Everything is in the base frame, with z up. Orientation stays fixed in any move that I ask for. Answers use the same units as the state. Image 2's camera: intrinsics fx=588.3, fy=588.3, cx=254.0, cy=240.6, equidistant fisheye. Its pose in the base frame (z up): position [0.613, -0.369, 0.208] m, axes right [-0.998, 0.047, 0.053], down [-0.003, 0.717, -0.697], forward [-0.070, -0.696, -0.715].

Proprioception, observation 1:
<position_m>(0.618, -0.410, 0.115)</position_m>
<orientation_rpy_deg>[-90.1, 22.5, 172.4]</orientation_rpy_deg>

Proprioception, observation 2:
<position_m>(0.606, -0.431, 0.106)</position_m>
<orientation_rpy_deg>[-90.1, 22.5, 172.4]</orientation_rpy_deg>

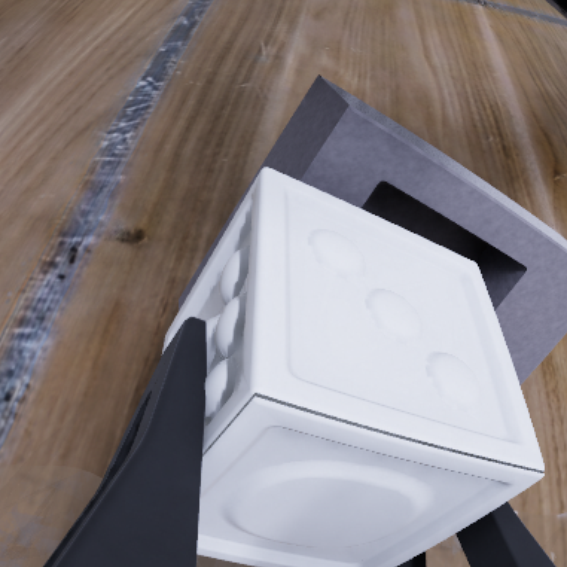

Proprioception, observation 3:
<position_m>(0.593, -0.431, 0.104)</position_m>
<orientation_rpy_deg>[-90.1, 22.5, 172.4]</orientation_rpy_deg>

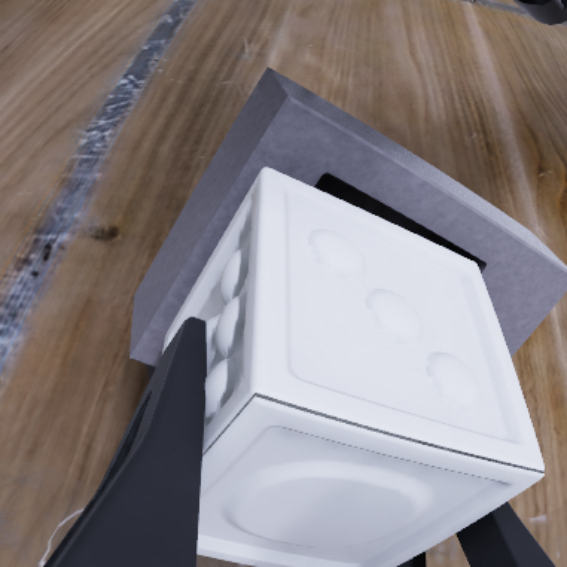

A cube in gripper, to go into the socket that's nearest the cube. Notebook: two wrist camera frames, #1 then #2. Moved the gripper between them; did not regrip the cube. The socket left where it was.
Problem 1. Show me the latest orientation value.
[-90.1, 22.5, 172.4]

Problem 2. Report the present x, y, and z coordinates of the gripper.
(0.593, -0.431, 0.104)

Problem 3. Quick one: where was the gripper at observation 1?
(0.618, -0.410, 0.115)
